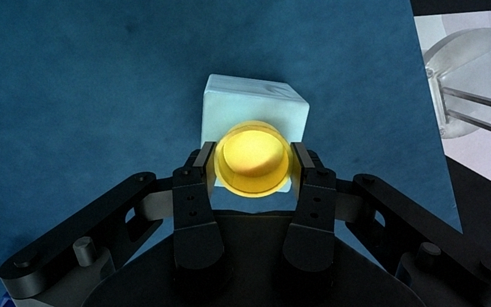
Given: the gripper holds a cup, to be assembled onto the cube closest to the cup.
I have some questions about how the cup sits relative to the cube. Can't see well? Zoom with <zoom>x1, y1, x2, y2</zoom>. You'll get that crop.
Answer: <zoom>130, 50, 360, 280</zoom>
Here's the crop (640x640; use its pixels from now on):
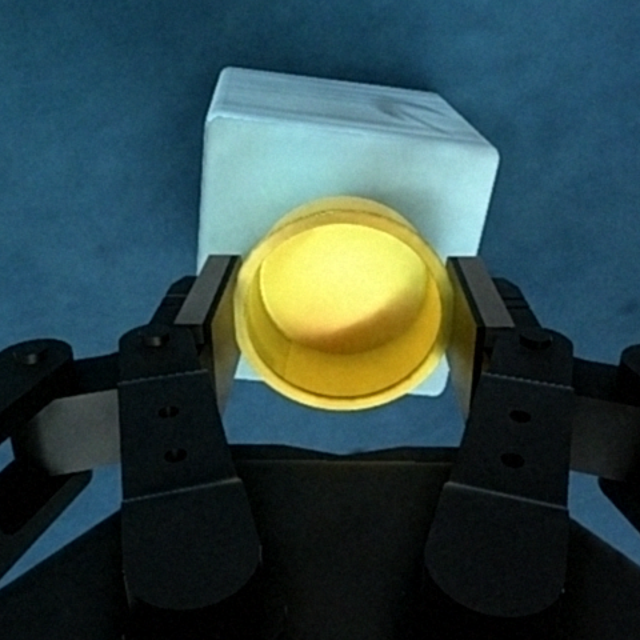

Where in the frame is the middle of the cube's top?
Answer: [338, 271]

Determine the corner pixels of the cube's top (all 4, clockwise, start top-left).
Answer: [207, 114], [504, 149], [442, 398], [190, 379]

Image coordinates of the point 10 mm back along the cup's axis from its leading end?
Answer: [342, 299]

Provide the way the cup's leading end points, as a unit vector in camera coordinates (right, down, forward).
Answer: [0.03, -0.43, 0.90]

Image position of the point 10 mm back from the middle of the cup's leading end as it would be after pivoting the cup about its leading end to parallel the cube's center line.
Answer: [347, 299]

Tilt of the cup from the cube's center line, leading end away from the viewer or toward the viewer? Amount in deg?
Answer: 2 degrees away

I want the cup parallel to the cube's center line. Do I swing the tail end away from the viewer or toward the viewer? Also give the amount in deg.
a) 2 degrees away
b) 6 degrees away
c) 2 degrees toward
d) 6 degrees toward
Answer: a

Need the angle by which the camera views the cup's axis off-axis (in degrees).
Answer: 25

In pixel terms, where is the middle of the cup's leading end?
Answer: [342, 280]

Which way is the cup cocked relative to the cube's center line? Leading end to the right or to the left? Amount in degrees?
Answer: 5 degrees right

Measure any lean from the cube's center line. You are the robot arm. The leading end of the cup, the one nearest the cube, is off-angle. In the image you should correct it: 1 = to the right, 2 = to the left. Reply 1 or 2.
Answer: 2

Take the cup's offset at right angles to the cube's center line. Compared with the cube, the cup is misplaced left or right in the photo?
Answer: Right

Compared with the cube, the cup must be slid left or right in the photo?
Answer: Left
